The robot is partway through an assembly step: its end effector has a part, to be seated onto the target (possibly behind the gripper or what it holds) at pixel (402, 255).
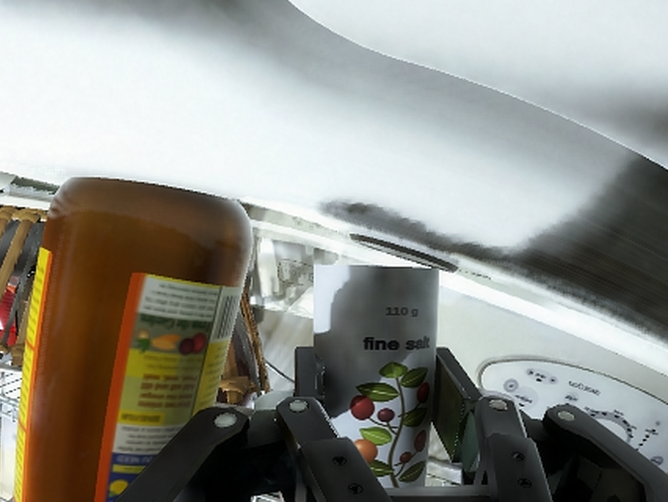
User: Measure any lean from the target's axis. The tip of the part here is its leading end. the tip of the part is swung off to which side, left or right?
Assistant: left

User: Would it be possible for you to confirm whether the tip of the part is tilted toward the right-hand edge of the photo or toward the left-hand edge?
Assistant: It is tilted toward the left-hand edge.

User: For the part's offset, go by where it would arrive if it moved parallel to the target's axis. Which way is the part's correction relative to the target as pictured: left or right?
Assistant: Right

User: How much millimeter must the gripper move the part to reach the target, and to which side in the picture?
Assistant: 7.5 mm to the right

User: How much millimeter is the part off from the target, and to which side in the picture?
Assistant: 7.5 mm to the left
